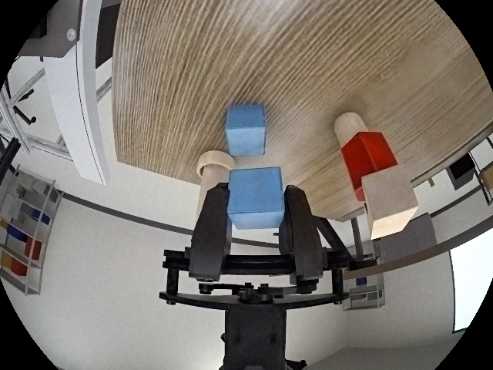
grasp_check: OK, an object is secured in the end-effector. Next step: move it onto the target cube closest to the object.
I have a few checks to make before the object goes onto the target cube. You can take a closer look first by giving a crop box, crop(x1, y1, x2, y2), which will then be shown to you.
crop(150, 90, 310, 250)
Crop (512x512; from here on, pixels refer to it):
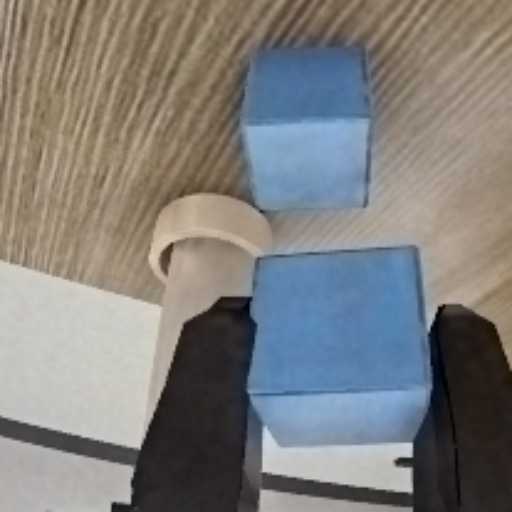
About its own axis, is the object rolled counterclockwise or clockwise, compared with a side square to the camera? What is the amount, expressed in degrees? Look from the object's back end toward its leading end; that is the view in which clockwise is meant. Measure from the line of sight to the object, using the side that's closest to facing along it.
counterclockwise, 5°
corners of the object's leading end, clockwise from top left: (252, 253), (419, 242), (416, 324), (282, 331)
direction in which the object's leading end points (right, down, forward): [0.02, -0.86, 0.51]
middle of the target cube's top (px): (309, 169)
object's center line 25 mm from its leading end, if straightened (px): (343, 412)
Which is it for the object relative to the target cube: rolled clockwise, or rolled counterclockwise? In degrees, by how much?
counterclockwise, 5°
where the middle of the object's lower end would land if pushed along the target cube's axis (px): (341, 167)
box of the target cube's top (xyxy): [238, 118, 374, 212]
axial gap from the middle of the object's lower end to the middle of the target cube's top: 34.2 mm
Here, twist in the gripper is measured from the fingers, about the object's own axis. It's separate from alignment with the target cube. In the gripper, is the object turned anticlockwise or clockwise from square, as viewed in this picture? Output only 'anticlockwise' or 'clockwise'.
anticlockwise
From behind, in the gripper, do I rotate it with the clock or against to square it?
with
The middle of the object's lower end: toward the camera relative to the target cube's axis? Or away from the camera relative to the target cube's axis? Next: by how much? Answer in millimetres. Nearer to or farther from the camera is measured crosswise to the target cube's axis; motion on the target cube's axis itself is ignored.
toward, 0.5 mm
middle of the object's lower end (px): (342, 292)
